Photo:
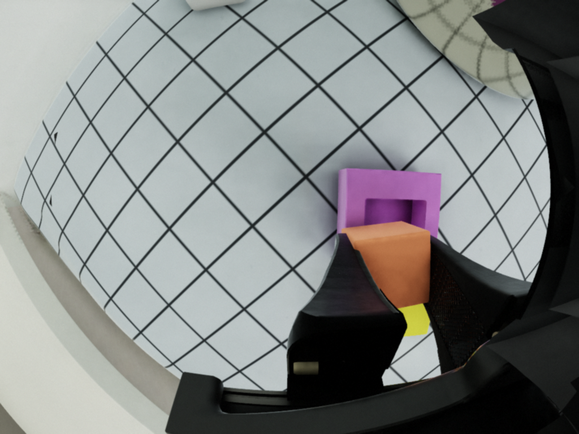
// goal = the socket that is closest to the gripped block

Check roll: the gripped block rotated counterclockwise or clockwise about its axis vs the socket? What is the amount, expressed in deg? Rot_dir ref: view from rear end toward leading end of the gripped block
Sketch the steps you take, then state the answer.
Across its leading end, its midline runs from (343, 259) to (403, 250)
Matched to the socket, that would run from (343, 255) to (403, 254)
So it's rolled about 7° counterclockwise
Final answer: Counterclockwise, 7°
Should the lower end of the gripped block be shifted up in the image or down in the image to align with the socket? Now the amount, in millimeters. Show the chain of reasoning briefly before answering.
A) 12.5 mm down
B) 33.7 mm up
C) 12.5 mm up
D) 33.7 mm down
Leading end at (374, 255), socket at (395, 231)
Gap along the axis ≈ 1.0 mm
Pushed straight in, it lands at (373, 254)
Its miss has a component of 22.7 px down in the image
Scale that way ≈ 1.81 px/mm
Offset = 22.7 / 1.81 = 12.5 mm
Final answer: C
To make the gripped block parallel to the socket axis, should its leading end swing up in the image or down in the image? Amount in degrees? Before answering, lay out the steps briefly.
Leading end at (374, 255)
30 mm back along its center line: (393, 272)
If it were straight, that would be at (391, 274)
The difference has a component of 1.6 px up in the image
At about 2.18 px/mm, that's 1.6 / 2.18 = 0.7 mm
Its rear end leans asin(0.7 / 30) = 1° that way, so its leading end points down in the image
Final answer: Up, 1°
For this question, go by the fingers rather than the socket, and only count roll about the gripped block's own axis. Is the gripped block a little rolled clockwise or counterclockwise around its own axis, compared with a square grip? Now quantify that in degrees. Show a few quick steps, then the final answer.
Across its leading end, its midline runs from (343, 259) to (403, 250)
Square in the fingers, that would run from (343, 255) to (403, 254)
So it's rolled about 6° counterclockwise
Final answer: Counterclockwise, 6°
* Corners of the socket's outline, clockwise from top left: (365, 198), (426, 200), (421, 262), (361, 263)
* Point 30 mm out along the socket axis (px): (417, 244)
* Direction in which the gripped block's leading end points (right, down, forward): [0.03, -0.11, 0.99]
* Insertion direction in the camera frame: [0.04, -0.14, 0.99]
